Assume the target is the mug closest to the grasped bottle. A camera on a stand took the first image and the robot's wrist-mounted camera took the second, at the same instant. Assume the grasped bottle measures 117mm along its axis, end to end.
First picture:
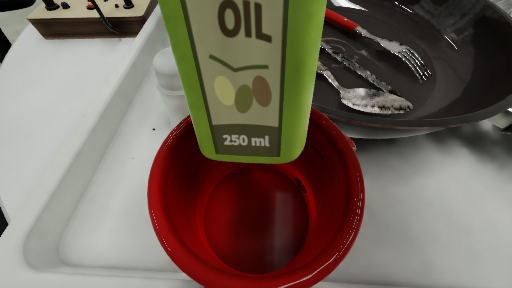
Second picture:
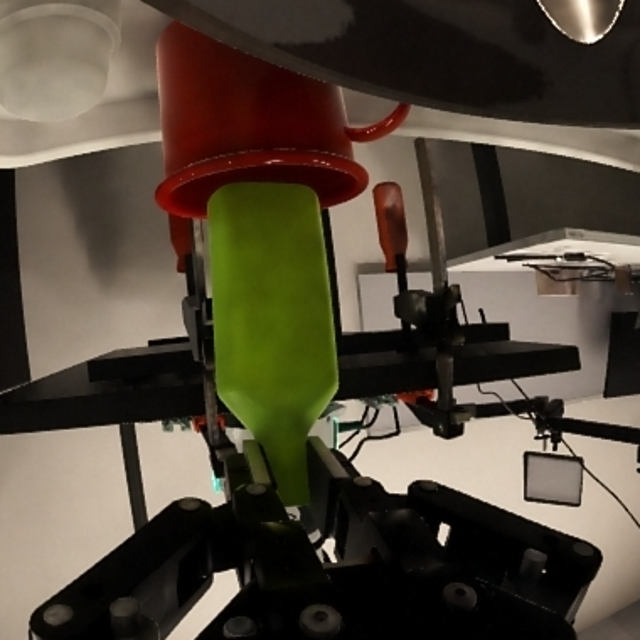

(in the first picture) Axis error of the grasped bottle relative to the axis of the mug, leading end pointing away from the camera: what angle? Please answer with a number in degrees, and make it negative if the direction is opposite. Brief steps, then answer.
Leading end at (252, 139)
30 mm back along its center line: (248, 70)
If it were straight, that would be at (251, 84)
The difference has a component of 16.6 px away from the camera
At about 2.04 px/mm, that's 16.6 / 2.04 = 8.1 mm
Its back end leans asin(8.1 / 30) = 16° that way, so its leading end points toward the camera
Final answer: -16

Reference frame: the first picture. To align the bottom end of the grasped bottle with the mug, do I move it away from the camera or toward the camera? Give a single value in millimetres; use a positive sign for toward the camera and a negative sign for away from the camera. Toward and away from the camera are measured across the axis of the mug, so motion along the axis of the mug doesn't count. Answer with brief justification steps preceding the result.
The first picture: leading end at (252, 139), mug at (255, 167)
The second picture: leading end at (262, 201), mug at (262, 196)
Let g be the gap along the axis, d the offset away from the first picture's camera, and s the offset to the right in the first picture
s ≈ -1.4 mm
In the first picture it looks 12.1 mm out along the axis: 0.45 g + 0.89 d + 0.02 s = 12.1
In the second picture it looks 2.2 mm out along the axis: 0.96 g - 0.26 d + 0.02 s = 2.2
Solving: g = 5.3 mm, d = 11.0 mm
Final answer: +11.0

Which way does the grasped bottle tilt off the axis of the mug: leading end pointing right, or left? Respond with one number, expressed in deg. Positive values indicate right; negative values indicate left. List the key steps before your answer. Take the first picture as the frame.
Leading end at (252, 139)
30 mm back along its center line: (248, 70)
If it were straight, that would be at (251, 84)
The difference has a component of 3.6 px left
At about 3.08 px/mm, that's 3.6 / 3.08 = 1.2 mm
Its back end leans asin(1.2 / 30) = 2° that way, so its leading end points right
Final answer: +2
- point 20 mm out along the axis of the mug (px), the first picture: (255, 141)
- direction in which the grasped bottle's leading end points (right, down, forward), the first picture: [0.04, 0.75, 0.66]
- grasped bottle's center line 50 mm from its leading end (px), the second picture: (273, 319)
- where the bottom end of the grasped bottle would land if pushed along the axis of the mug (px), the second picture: (261, 189)
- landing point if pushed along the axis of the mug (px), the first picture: (252, 145)
